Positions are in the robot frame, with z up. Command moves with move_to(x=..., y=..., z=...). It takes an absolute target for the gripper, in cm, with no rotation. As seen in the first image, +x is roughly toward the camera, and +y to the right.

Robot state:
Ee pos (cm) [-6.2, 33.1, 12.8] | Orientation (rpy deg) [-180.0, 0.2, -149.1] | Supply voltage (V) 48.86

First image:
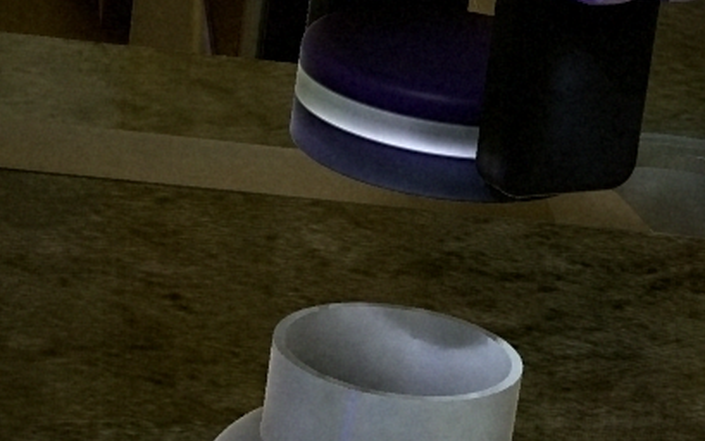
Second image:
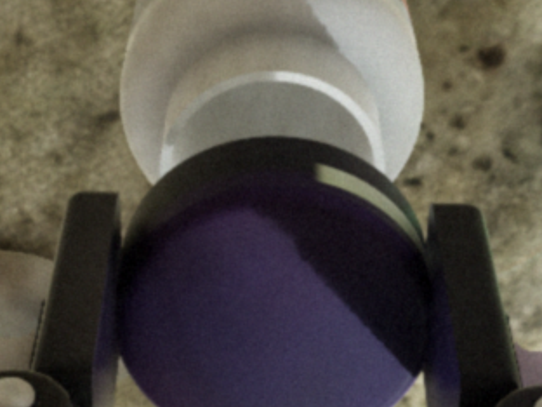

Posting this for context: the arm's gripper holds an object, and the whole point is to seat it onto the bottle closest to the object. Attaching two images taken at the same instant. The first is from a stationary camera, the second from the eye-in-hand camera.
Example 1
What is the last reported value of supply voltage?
48.86 V
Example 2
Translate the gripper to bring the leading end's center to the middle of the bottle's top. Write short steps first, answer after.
Now at [-6.2, 33.1, 12.8]
Move by [0.1, -0.2, -2.8]
x: -6.2 + 0.1 = -6.1
y: 33.1 - 0.2 = 32.9
z: 12.8 - 2.8 = 10.0
Answer: move_to(x=-6.1, y=32.9, z=10.0)
